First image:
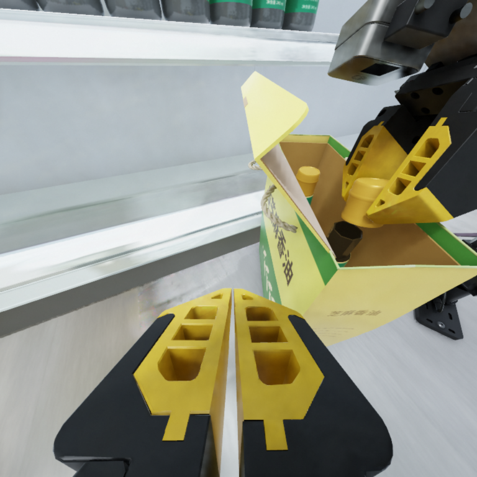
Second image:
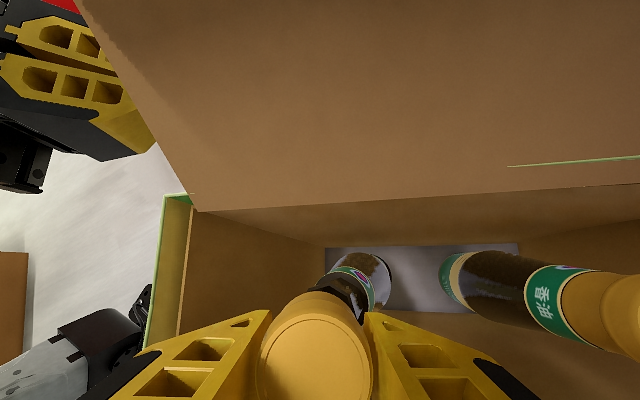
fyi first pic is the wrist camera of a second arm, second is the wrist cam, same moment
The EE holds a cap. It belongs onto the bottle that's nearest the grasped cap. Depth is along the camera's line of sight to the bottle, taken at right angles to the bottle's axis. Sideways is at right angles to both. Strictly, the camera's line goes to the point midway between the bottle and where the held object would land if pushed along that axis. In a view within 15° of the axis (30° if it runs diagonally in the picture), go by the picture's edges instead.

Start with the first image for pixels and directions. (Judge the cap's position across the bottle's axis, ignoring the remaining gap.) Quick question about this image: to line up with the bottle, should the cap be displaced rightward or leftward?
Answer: It should be displaced leftward.
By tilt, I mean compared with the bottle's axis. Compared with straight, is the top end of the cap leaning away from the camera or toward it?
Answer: Away
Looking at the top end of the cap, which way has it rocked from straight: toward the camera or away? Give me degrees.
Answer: Away from the camera, 10°
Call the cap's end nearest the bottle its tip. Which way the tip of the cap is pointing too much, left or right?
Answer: It points too much to the right.
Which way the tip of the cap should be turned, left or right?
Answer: It should be turned to the left.
